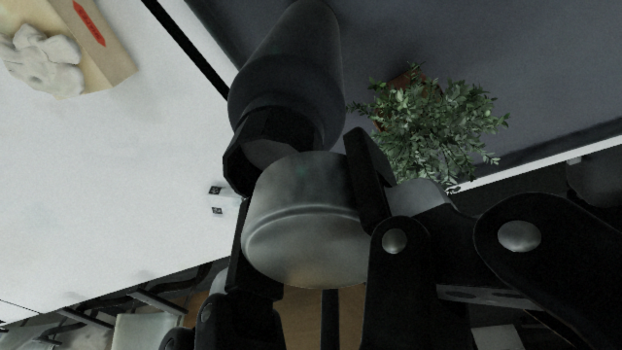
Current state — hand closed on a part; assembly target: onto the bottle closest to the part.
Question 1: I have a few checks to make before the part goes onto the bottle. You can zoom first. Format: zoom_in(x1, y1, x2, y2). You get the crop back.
zoom_in(170, 40, 470, 340)
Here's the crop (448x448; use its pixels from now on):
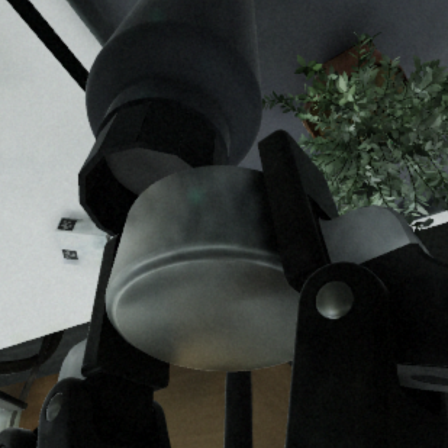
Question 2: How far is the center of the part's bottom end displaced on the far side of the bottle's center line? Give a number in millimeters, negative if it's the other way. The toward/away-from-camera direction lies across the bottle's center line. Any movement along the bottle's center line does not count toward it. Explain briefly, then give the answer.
Leading end at [221, 241], bottle at [149, 203]
Gap along the axis ≈ 16.6 mm
Pushed straight on, it lands at [224, 199]
Its miss has a component of 16.5 px closer to the camera
Scale that way ≈ 2.47 px/mm
Offset = 16.5 / 2.47 = 6.7 mm
Final answer: -6.7
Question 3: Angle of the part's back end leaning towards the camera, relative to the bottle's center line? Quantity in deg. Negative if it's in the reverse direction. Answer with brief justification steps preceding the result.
Leading end at [221, 241]
20 mm back along its center line: [219, 308]
If it were straight, that would be at [217, 308]
The difference has a component of 0.5 px farther from the camera
At about 2.55 px/mm, that's 0.5 / 2.55 = 0.2 mm
Its back end leans asin(0.2 / 20) = 1° that way, so its leading end points closer to the camera
Final answer: -1
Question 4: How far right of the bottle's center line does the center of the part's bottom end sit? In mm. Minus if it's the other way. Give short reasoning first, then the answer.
Leading end at [221, 241], bottle at [149, 203]
Gap along the axis ≈ 16.6 mm
Pushed straight on, it lands at [224, 199]
Its miss has a component of 72.6 px right
Scale that way ≈ 3.37 px/mm
Offset = 72.6 / 3.37 = 21.5 mm
Final answer: 21.5
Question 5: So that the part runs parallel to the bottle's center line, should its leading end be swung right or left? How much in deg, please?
1° right
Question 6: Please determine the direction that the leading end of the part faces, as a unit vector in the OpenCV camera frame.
[0.05, -0.68, 0.73]
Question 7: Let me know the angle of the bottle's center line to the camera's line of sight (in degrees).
44
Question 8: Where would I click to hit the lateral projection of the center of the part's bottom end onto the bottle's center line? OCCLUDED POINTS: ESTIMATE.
[138, 244]
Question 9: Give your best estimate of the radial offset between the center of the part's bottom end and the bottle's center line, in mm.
22.6
